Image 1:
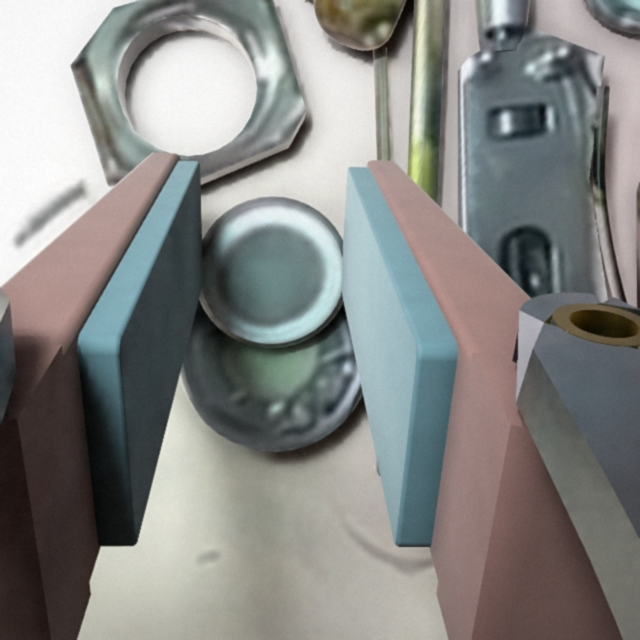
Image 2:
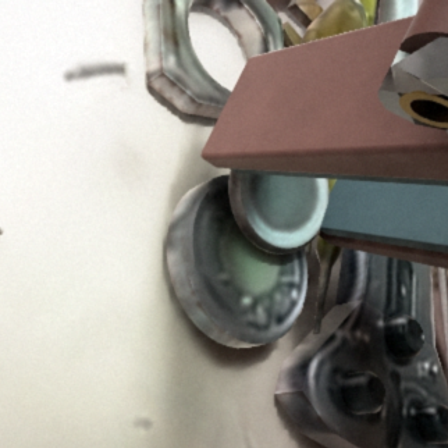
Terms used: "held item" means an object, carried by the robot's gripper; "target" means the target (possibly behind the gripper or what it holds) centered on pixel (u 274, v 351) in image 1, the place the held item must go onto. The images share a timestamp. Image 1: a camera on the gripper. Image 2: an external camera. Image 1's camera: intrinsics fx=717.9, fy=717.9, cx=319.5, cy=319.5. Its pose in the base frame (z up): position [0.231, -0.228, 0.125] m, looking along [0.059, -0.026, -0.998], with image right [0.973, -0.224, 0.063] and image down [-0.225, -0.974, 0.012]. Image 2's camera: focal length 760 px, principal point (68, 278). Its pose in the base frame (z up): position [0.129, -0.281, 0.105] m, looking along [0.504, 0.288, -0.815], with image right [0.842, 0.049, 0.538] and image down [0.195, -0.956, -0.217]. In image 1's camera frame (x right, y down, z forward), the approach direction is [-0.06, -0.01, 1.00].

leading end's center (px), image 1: (272, 272)
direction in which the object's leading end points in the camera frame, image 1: [-0.06, -0.24, 0.97]
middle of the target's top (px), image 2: (252, 255)
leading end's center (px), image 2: (274, 191)
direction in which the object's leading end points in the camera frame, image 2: [-0.47, 0.01, 0.88]
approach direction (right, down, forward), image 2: [-0.54, 0.22, 0.81]
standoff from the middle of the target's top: 3.5 mm
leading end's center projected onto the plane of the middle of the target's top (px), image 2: (261, 197)
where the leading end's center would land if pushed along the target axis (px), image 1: (272, 273)

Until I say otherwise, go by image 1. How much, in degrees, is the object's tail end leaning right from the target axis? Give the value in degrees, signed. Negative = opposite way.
0

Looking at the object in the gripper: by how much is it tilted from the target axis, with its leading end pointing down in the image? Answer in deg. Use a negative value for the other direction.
-13

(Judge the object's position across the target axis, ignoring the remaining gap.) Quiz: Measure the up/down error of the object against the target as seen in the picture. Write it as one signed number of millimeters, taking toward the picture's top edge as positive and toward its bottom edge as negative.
+12.8 mm

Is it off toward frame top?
Yes
